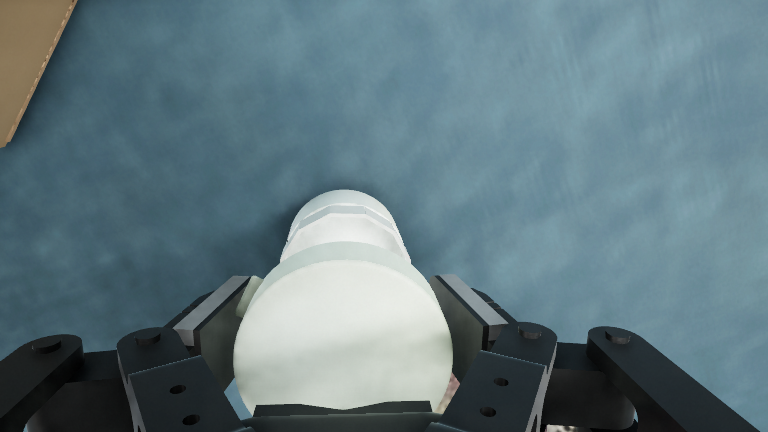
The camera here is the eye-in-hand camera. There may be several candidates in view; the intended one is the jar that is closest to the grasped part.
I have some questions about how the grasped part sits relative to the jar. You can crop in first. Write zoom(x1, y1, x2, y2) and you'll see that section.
zoom(150, 52, 530, 432)
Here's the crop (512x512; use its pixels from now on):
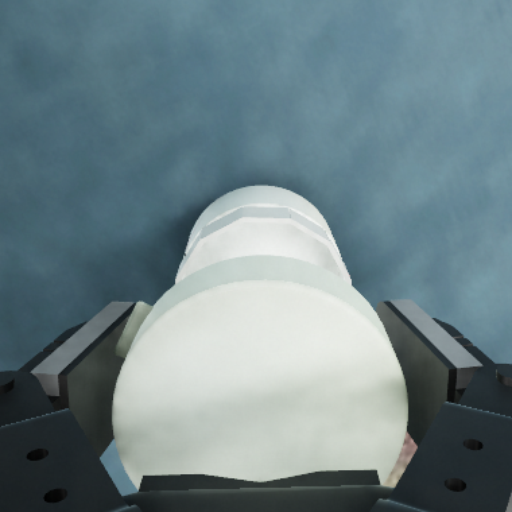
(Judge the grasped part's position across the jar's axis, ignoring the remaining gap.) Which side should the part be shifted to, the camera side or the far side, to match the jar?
The far side, 6.7 mm.
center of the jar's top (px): [264, 302]
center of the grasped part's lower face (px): [262, 379]
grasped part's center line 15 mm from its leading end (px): [262, 419]
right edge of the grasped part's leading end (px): [393, 371]
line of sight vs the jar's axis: 22 degrees
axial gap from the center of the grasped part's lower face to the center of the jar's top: 5.83 cm
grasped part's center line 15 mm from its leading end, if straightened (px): [264, 419]
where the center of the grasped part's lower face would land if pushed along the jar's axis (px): [258, 281]
